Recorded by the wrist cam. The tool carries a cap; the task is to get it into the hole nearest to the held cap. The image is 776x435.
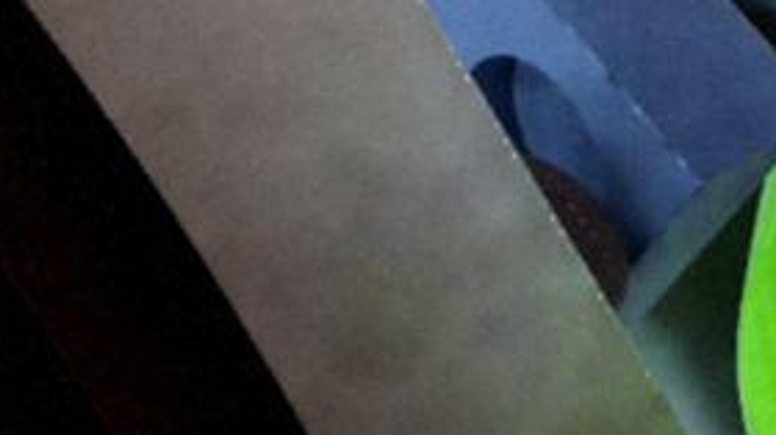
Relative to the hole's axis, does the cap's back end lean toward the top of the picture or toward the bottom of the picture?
down
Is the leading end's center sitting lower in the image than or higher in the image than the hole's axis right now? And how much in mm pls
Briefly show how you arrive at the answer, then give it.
Leading end at [537, 243], hole at [529, 154]
Gap along the axis ≈ 8.7 mm
Pushed straight in, it lands at [576, 220]
Its miss has a component of 80.2 px toward the bottom of the picture
Scale that way ≈ 6.19 px/mm
Offset = 80.2 / 6.19 = 13.0 mm
Final answer: lower, 13.0 mm
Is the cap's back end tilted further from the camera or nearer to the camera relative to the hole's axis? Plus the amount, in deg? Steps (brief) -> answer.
If it were straight, the cap would be seen about 58° from end-on
It's seen about 49° from end-on
Its back end leans 58 - 49 = 9° nearer to the camera, so its leading end points further from the camera
Final answer: nearer, 9°
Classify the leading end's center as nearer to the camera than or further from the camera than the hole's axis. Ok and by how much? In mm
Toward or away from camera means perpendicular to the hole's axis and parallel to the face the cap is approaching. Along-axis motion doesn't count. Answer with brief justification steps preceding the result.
Leading end at [537, 243], hole at [529, 154]
Gap along the axis ≈ 8.7 mm
Pushed straight in, it lands at [576, 220]
Its miss has a component of 9.3 px nearer to the camera
Scale that way ≈ 3.5 px/mm
Offset = 9.3 / 3.5 = 2.7 mm
Final answer: nearer, 2.7 mm
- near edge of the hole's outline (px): [584, 121]
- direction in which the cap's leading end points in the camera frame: [0.50, -0.50, 0.71]
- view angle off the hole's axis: 56°
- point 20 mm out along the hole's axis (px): [433, 204]
